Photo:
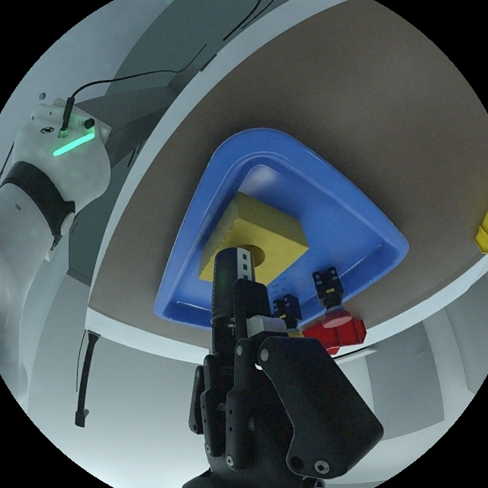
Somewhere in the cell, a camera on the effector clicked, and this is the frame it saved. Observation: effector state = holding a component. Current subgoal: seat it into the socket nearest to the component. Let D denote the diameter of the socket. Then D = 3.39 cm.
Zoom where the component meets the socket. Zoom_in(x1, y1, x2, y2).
zoom_in(110, 190, 290, 370)
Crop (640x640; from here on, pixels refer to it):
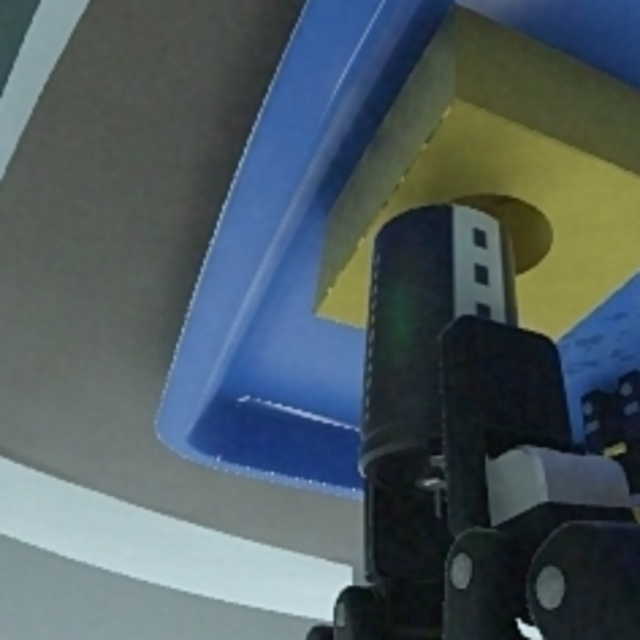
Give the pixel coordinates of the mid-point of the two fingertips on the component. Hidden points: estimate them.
(452, 373)
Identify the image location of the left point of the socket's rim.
(415, 242)
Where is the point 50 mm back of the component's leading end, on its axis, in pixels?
(444, 465)
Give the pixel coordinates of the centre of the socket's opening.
(484, 241)
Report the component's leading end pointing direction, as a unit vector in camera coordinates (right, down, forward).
[-0.03, -0.72, 0.69]
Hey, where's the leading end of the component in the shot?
(442, 248)
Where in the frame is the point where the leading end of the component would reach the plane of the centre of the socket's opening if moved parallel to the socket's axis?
(443, 206)
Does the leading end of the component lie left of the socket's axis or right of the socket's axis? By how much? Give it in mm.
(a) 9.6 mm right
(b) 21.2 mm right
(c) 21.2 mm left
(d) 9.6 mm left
d
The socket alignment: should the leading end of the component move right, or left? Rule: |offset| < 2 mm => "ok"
Right
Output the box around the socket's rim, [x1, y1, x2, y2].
[415, 193, 553, 281]
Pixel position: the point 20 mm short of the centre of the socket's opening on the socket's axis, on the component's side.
(487, 309)
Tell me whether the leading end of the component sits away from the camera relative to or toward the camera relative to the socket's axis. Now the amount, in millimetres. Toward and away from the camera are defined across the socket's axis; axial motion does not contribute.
Toward, 12.9 mm
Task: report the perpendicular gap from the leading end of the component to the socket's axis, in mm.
16.1 mm
